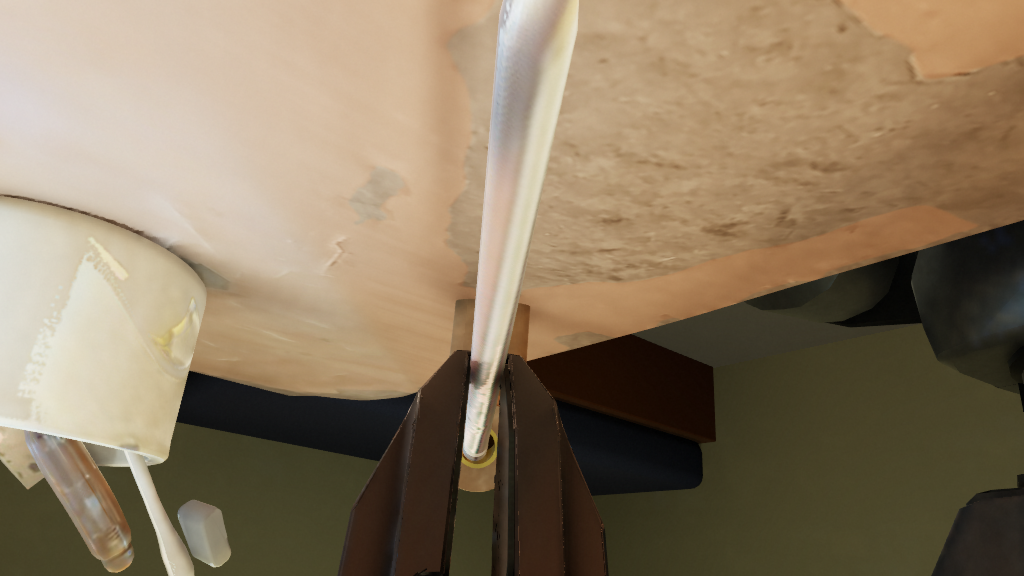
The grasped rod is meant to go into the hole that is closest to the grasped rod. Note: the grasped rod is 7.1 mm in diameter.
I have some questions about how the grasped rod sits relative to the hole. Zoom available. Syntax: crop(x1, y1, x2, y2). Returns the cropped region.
crop(400, 400, 510, 510)
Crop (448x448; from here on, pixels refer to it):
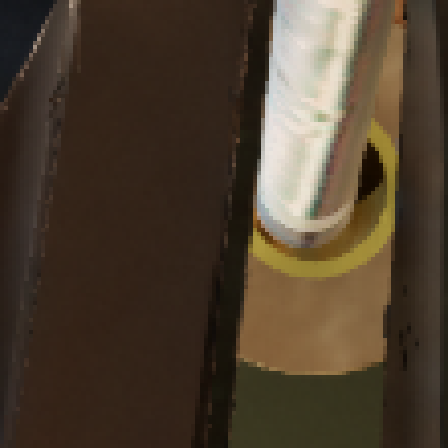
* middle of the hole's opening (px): [314, 187]
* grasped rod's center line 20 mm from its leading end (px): [315, 129]
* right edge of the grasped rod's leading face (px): [355, 199]
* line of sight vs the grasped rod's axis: 13 degrees
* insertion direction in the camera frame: [0.00, 0.05, 1.00]
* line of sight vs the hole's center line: 10 degrees
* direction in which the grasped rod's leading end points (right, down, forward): [-0.08, 0.43, 0.90]
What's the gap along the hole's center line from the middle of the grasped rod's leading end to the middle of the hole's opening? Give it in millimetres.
Hard to tell when looking along the axis: about 0 to 22 mm. A look from the side would settle it.
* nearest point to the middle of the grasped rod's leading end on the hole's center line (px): [305, 219]
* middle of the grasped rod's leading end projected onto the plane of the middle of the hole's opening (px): [314, 167]
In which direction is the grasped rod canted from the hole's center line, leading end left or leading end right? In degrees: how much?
5 degrees left
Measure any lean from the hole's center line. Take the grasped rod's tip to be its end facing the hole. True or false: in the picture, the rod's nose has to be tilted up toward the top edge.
True
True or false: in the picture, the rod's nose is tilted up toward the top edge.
False
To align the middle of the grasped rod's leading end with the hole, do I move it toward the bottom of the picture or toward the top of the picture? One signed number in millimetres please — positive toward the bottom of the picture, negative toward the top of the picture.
1.5
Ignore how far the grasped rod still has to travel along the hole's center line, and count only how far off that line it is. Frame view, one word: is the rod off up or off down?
up
